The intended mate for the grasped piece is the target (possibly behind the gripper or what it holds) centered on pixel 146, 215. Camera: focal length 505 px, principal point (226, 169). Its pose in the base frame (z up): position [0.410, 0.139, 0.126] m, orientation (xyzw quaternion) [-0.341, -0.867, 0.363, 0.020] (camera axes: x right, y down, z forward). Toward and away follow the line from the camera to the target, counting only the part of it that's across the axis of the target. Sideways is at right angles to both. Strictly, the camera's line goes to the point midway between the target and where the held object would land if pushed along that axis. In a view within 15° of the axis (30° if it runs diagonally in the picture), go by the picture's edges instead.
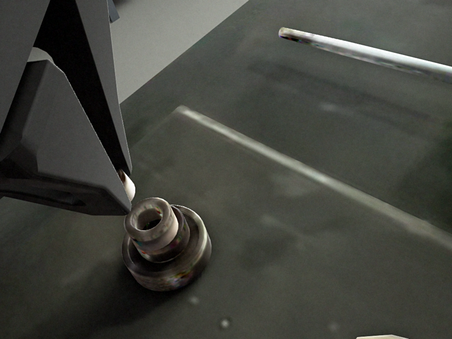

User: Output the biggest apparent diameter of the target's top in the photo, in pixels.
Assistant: 51 px

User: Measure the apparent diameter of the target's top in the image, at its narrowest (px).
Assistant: 37 px

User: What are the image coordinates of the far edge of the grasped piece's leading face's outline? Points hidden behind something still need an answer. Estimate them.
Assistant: (111, 182)

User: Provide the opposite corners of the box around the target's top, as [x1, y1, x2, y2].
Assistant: [123, 196, 170, 237]

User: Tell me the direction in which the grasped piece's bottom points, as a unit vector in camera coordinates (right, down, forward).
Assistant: [0.22, 0.45, 0.87]

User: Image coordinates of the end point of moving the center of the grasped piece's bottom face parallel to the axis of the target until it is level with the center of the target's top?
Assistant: (125, 204)

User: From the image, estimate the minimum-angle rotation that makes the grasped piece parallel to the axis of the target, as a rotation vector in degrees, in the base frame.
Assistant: [10, -9, 0]

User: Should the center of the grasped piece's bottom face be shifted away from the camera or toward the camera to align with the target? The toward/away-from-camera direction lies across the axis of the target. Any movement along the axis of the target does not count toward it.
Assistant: toward

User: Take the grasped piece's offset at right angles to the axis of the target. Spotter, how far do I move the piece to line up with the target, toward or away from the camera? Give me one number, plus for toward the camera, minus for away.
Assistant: +9 mm

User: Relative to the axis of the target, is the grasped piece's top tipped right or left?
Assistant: left

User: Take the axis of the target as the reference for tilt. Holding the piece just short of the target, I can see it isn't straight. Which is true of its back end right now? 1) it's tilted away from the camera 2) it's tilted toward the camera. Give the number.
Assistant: 2

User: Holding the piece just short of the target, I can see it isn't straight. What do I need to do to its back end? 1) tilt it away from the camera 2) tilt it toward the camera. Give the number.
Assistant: 1

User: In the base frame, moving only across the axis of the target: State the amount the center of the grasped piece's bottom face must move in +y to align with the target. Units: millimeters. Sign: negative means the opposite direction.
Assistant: 10

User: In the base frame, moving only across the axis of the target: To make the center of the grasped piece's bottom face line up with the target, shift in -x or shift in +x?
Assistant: -x

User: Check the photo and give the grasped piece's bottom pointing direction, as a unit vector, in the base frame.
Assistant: [-0.16, -0.17, -0.97]
